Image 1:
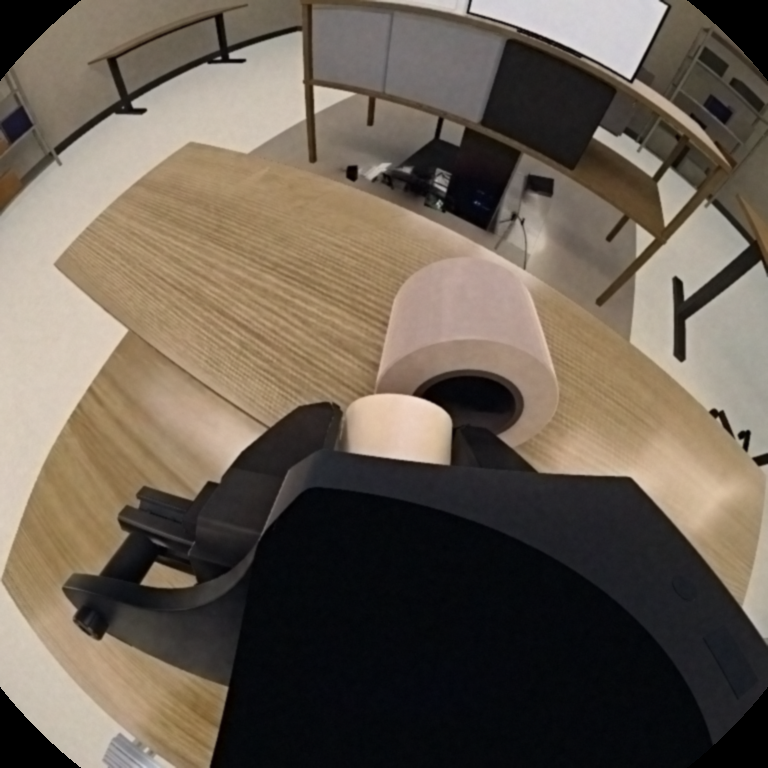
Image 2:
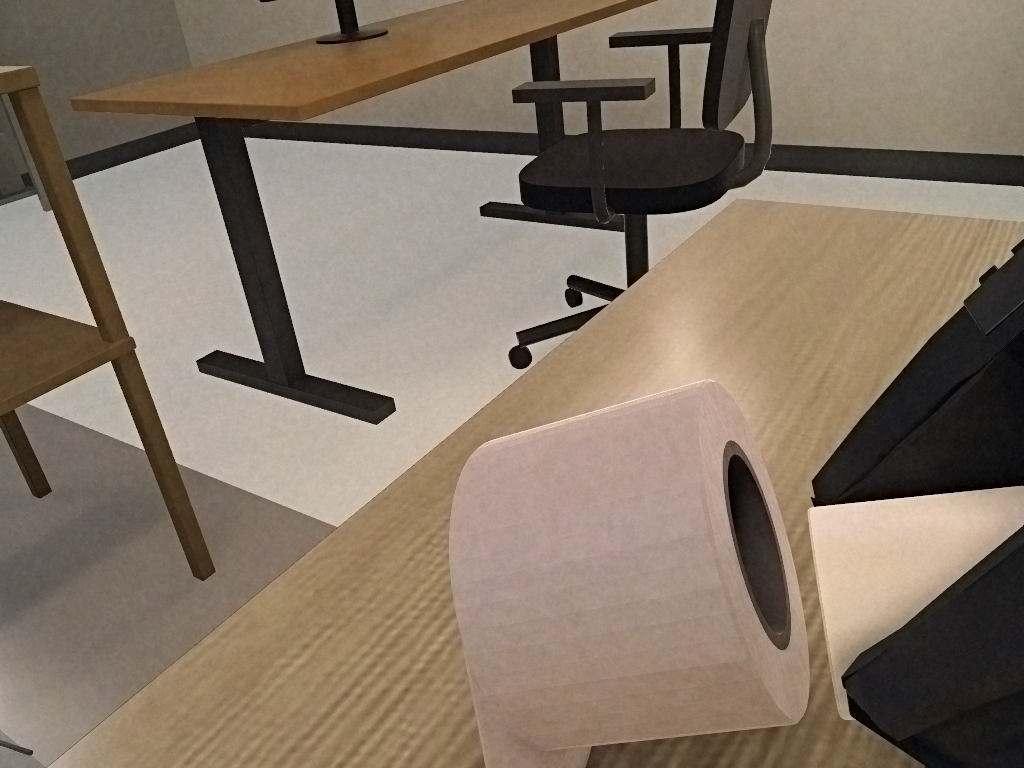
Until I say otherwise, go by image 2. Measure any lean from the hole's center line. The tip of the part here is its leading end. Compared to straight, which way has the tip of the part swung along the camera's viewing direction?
Toward the camera
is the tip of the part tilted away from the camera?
no
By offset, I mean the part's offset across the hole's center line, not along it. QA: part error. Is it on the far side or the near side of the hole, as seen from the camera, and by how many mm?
Near side, 16.7 mm
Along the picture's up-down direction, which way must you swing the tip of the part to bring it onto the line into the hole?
Downward
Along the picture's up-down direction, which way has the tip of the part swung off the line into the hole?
Upward
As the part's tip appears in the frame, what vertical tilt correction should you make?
Tip tilted down
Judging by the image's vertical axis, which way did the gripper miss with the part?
Down
